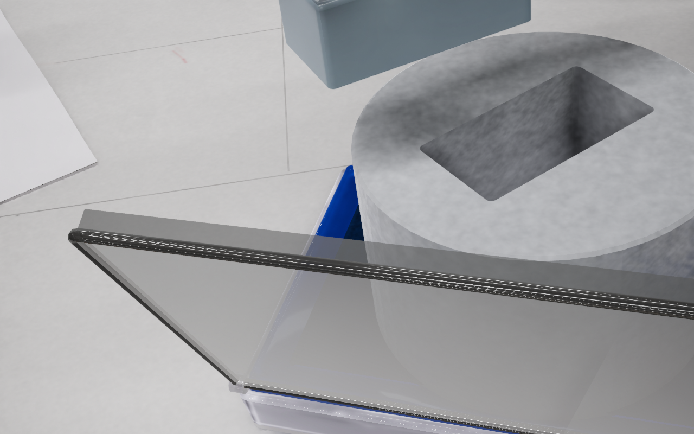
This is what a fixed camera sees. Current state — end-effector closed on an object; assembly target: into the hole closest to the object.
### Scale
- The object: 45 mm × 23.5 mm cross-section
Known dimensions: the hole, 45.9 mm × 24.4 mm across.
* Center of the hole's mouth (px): (536, 128)
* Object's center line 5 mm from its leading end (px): (405, 9)
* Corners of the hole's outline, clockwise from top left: (417, 147), (576, 64), (656, 109), (490, 203)
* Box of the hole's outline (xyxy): [417, 64, 656, 203]
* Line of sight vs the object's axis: 62°
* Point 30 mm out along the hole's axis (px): (536, 4)
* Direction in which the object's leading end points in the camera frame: [0.12, 0.78, 0.61]
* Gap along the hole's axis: 24.8 mm
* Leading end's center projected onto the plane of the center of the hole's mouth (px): (417, 130)

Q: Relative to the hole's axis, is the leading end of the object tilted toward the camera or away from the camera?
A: Toward

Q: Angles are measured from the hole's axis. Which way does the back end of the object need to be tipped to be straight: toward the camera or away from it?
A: The back end needs to be tipped toward the camera.

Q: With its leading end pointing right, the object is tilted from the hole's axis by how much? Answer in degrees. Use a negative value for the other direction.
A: 0

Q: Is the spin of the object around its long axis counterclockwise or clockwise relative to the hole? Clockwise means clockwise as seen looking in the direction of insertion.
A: Clockwise

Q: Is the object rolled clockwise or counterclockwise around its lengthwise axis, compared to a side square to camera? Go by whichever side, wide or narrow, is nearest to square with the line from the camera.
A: Counterclockwise

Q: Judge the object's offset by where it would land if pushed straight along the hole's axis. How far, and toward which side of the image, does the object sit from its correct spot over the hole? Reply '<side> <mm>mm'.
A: left 25.7mm

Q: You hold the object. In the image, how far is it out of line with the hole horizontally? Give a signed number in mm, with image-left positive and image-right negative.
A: +25.7 mm

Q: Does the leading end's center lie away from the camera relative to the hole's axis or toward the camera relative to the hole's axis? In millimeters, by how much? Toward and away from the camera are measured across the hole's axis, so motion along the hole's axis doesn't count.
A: Away, 2.0 mm

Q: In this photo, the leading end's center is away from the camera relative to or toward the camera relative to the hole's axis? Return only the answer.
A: Away
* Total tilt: 3°
